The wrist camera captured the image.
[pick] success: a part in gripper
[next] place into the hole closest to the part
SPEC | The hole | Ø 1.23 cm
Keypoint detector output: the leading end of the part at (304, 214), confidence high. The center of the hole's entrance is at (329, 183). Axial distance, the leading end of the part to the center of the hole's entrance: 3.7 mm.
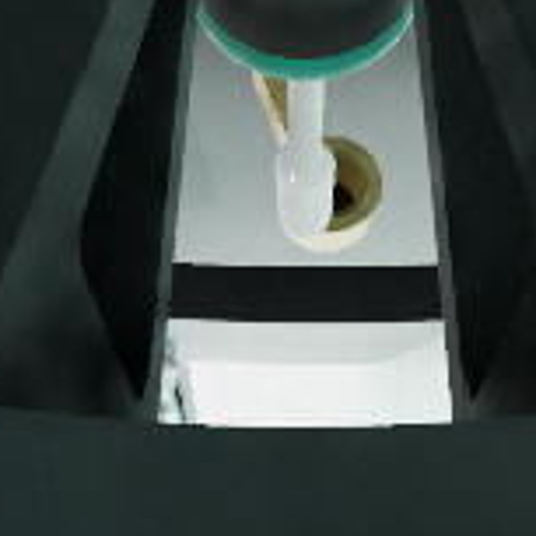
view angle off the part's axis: 16 deg
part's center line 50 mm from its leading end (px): (305, 130)
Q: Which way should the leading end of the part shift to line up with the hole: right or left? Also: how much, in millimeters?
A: right, 4.9 mm
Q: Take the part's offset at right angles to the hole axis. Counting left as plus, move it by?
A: -4.9 mm
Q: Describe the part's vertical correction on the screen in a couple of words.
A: Move it up
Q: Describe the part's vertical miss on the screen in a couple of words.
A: Too far down
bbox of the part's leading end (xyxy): [278, 191, 330, 237]
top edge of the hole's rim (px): (328, 154)
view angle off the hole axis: 11 deg
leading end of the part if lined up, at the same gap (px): (329, 180)
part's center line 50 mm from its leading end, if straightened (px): (306, 166)
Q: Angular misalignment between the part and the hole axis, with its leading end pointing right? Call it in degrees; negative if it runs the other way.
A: 0
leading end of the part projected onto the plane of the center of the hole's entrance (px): (304, 217)
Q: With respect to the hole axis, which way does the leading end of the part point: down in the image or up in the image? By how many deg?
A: down, 7 deg
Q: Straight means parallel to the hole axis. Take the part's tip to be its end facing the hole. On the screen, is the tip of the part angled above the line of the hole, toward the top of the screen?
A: No
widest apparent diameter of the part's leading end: 52 px
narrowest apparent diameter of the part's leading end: 46 px
